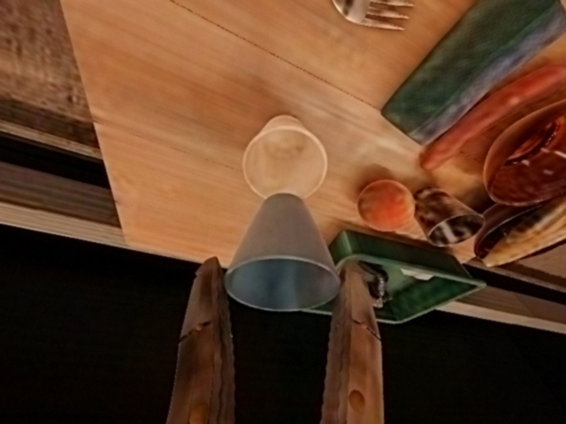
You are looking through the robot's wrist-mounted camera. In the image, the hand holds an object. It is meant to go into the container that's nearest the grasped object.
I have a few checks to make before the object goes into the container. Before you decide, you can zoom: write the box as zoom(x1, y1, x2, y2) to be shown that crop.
zoom(120, 50, 390, 320)
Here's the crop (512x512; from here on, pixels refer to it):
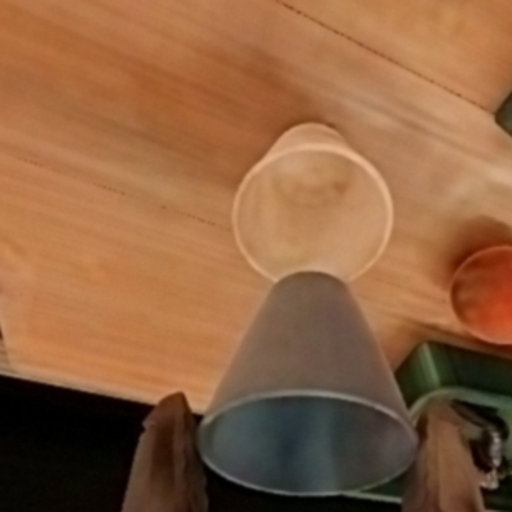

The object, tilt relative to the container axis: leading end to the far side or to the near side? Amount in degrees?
near side, 0.4°

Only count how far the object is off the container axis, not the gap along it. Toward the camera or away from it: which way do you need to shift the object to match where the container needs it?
Toward

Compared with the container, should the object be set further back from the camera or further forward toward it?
Further forward
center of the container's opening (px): (312, 228)
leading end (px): (310, 305)
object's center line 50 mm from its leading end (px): (308, 381)
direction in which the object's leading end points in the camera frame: [0.02, -0.68, 0.74]
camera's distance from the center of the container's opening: 20.0 cm
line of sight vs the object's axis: 42.3°
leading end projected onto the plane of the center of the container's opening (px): (310, 269)
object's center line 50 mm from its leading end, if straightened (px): (310, 381)
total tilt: 1.1°
